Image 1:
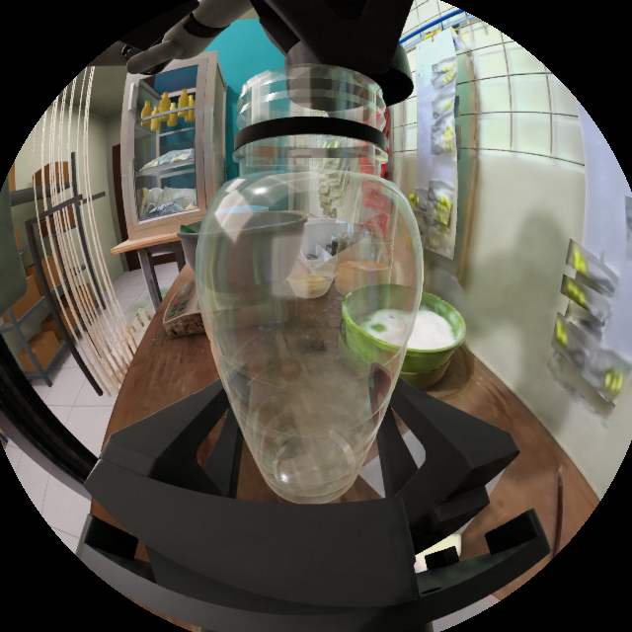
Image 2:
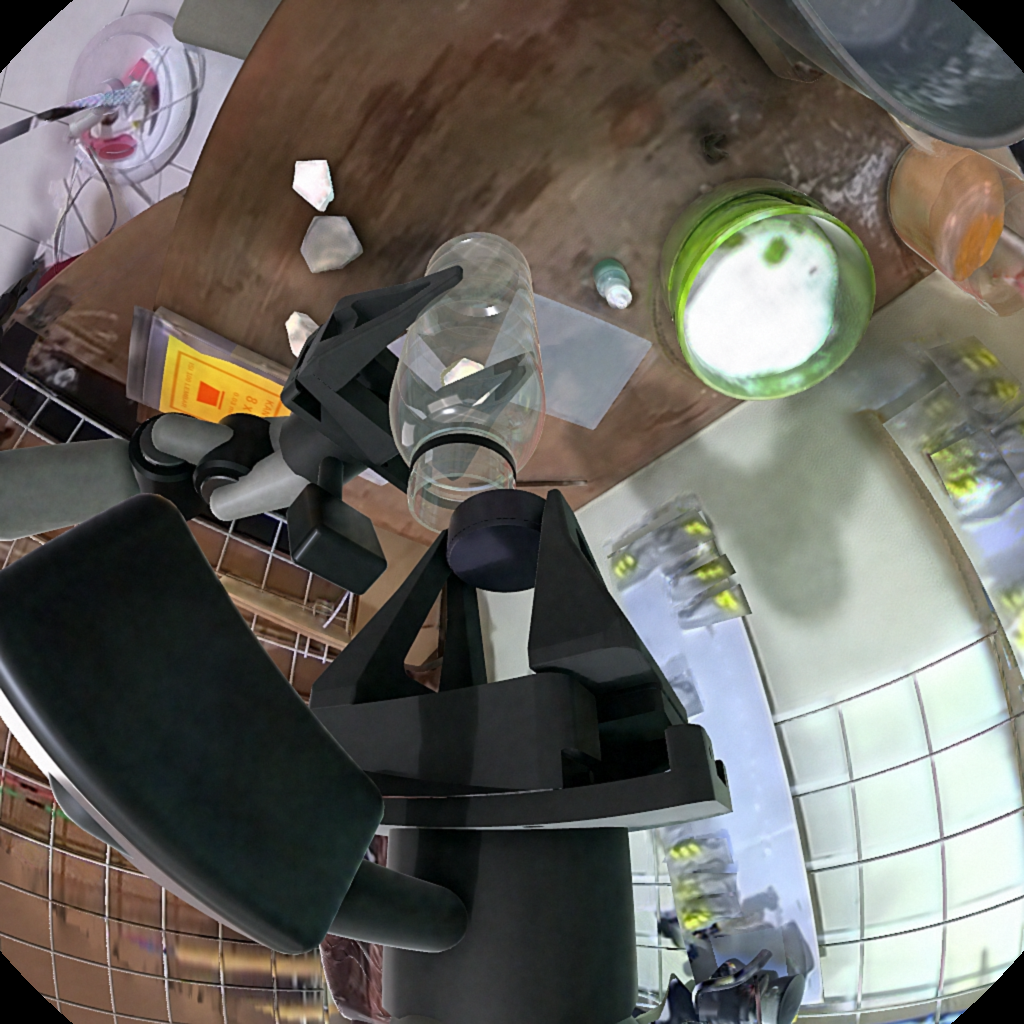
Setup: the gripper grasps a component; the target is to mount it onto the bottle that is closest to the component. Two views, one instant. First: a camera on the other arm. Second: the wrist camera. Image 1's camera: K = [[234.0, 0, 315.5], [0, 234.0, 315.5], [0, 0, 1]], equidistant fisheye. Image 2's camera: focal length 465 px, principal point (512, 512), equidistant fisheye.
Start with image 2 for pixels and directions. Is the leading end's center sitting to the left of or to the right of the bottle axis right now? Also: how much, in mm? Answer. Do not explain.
right, 15.5 mm

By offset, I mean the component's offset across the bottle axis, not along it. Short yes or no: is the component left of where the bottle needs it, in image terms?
No

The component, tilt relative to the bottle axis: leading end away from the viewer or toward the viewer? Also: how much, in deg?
away, 7.1 degrees

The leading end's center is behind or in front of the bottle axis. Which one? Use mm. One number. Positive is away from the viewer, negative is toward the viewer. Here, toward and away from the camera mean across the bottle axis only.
3.0

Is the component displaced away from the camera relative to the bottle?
Yes

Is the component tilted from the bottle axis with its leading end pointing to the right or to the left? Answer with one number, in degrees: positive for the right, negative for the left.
0.3

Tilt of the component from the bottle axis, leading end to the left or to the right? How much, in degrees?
right, 0.3 degrees
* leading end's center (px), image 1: (350, 91)
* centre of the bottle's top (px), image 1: (311, 94)
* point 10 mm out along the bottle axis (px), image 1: (311, 65)
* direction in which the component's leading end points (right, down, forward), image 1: [0.09, 0.88, 0.46]
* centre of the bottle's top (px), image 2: (460, 508)
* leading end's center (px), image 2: (505, 529)
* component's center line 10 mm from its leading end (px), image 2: (505, 552)
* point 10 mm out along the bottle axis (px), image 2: (459, 532)
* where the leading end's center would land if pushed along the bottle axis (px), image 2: (505, 514)
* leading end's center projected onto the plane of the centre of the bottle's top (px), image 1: (350, 107)

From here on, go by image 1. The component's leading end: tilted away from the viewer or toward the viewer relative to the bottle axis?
toward
